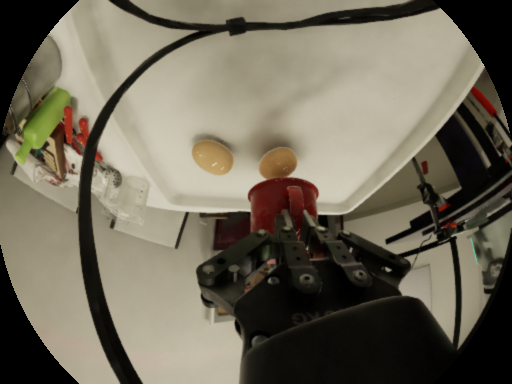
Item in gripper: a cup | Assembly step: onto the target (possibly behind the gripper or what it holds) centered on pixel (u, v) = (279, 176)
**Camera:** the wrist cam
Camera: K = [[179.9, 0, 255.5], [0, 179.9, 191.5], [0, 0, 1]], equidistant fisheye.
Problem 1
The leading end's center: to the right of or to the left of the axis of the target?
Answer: right
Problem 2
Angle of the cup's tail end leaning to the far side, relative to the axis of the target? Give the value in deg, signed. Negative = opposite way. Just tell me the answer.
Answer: -1
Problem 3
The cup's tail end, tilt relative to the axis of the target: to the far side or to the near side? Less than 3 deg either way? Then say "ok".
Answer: ok
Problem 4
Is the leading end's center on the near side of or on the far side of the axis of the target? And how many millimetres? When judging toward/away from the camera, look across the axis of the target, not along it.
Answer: Hard to tell from this view: probably between 5.0 mm to the near side and 6.0 mm to the far side. A closer look or another angle would help.
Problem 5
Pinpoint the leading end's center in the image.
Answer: (283, 195)
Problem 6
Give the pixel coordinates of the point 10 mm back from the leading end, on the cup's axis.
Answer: (283, 202)
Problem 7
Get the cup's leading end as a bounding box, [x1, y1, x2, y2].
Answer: [248, 176, 317, 209]
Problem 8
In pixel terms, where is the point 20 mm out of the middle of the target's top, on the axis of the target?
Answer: (280, 189)
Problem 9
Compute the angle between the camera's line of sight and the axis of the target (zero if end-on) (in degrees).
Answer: 57 deg
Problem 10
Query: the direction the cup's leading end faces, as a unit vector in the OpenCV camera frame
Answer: [0.02, -0.88, 0.48]
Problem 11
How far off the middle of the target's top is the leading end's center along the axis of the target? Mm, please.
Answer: 28.6 mm
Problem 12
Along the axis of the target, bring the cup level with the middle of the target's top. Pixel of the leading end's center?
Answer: (282, 176)
